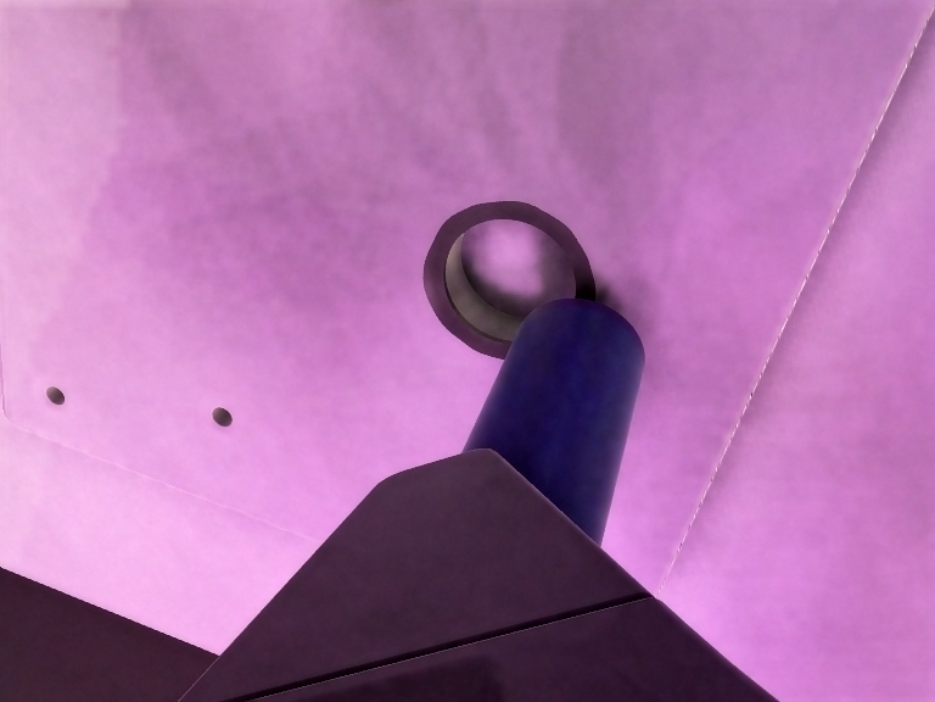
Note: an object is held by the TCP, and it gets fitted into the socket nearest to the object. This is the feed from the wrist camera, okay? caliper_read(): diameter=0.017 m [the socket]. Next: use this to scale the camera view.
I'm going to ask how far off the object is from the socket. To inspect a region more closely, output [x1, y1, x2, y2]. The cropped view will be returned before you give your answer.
[390, 90, 860, 560]
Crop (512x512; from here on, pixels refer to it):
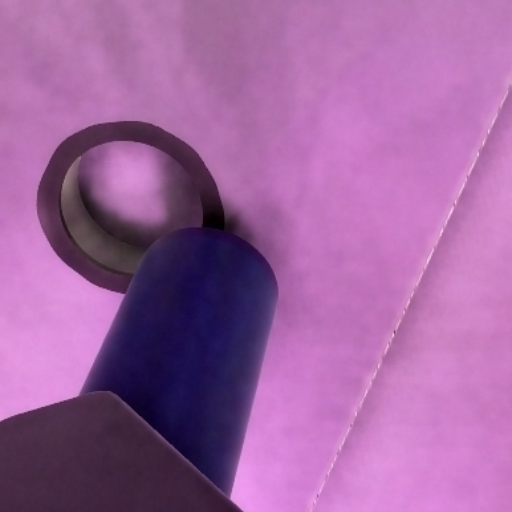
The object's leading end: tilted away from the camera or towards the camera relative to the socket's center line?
Towards
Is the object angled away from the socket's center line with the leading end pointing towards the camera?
Yes
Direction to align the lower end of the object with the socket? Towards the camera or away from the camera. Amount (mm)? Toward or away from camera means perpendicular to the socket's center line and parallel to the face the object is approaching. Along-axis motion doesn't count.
Towards, 2.3 mm
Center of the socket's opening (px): x=129, y=211
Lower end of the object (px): x=207, y=286
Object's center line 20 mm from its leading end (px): x=166, y=401
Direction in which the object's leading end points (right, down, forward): [0.29, -0.55, 0.78]
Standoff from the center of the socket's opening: 4.2 mm
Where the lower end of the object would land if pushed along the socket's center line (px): x=213, y=269
